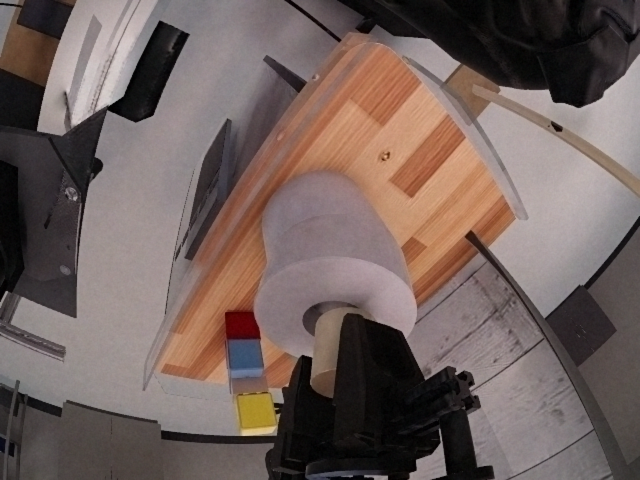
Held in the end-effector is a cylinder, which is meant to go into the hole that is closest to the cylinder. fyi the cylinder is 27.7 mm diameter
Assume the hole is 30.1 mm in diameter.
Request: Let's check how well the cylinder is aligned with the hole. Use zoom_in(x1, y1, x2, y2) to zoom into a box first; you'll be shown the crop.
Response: zoom_in(240, 240, 400, 400)
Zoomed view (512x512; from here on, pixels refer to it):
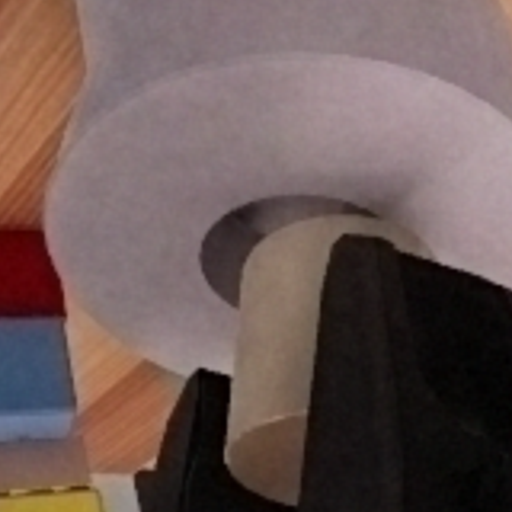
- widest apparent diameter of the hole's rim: 207 px
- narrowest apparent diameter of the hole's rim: 131 px
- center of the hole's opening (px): [302, 265]
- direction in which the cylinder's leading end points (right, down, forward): [0.06, -0.55, 0.83]
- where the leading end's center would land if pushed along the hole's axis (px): [341, 256]

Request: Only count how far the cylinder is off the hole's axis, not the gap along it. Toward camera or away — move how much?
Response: 2.4 mm away from the camera.

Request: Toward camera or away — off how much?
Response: 2.4 mm toward the camera.
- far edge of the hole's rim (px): [302, 326]
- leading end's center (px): [341, 279]
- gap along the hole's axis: 4.2 mm
